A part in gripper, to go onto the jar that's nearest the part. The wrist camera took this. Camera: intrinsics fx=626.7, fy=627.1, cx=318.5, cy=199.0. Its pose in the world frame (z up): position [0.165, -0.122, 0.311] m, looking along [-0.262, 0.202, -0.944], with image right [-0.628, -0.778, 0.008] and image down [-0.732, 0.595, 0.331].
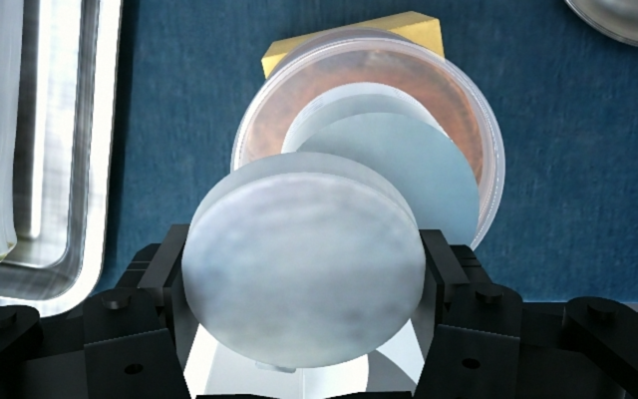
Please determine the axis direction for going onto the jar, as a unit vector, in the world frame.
[0.00, 0.00, -1.00]
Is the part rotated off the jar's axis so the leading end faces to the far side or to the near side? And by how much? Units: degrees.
12° to the near side
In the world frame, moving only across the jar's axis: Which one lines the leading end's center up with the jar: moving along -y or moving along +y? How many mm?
17.2 mm -y
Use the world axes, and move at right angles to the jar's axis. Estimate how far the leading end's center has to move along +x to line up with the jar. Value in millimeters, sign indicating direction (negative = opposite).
-5.3
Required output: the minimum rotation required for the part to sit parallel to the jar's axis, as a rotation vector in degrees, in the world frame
[7, 10, 0]
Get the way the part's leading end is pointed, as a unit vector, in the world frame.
[0.18, -0.12, -0.98]
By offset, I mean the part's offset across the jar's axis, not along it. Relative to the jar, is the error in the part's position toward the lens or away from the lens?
Away from the lens
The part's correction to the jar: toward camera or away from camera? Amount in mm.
Toward camera, 4.8 mm.
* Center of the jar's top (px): [376, 214]
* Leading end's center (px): [304, 253]
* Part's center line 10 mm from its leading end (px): [304, 281]
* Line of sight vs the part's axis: 36°
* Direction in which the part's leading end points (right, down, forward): [-0.03, -0.52, 0.85]
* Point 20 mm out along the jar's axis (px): [385, 249]
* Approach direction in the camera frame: [-0.01, -0.33, 0.94]
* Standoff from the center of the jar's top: 7.0 mm
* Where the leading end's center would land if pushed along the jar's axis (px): [304, 241]
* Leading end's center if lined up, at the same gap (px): [379, 225]
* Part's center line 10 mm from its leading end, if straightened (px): [303, 273]
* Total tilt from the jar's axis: 12°
